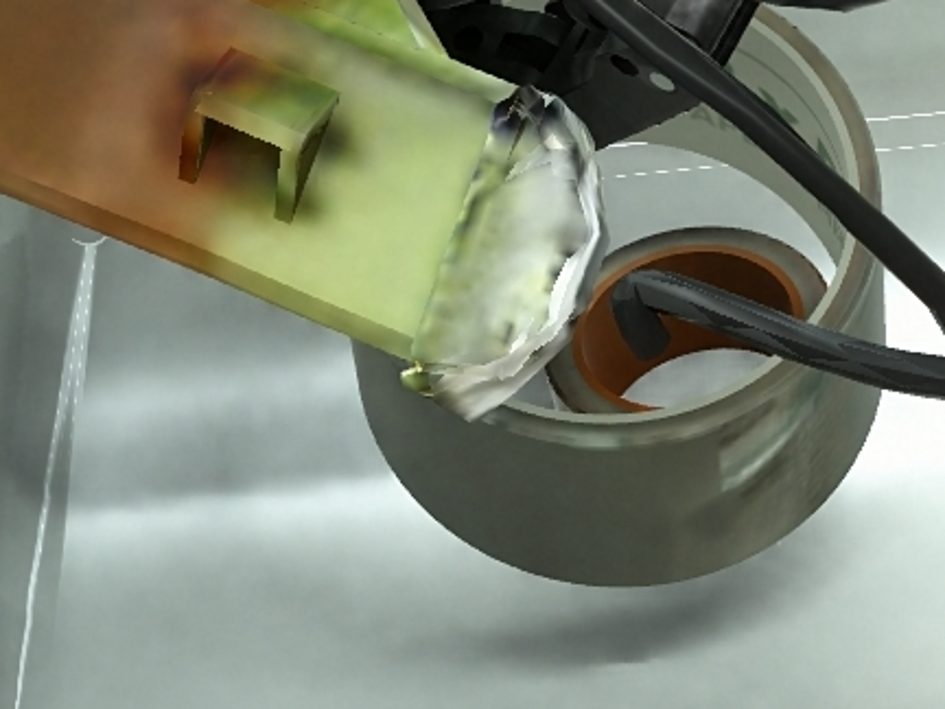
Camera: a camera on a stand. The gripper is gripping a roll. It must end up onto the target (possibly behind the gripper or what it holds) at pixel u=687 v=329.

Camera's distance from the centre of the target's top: 103.8 cm
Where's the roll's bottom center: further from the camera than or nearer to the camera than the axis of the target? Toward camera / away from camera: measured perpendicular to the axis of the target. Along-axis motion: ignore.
Nearer
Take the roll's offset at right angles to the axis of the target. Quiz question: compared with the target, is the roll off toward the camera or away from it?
Toward it
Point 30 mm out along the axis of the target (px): (657, 204)
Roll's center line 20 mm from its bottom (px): (614, 285)
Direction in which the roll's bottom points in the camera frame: [0.02, 0.53, 0.85]
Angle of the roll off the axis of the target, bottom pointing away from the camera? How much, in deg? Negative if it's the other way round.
13.7
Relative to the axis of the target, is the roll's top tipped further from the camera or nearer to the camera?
Nearer
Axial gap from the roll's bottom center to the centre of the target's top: 12.6 mm
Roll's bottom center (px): (620, 347)
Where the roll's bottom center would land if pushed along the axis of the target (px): (633, 399)
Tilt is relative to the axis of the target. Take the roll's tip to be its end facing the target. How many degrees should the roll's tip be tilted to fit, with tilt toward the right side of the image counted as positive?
4.2°
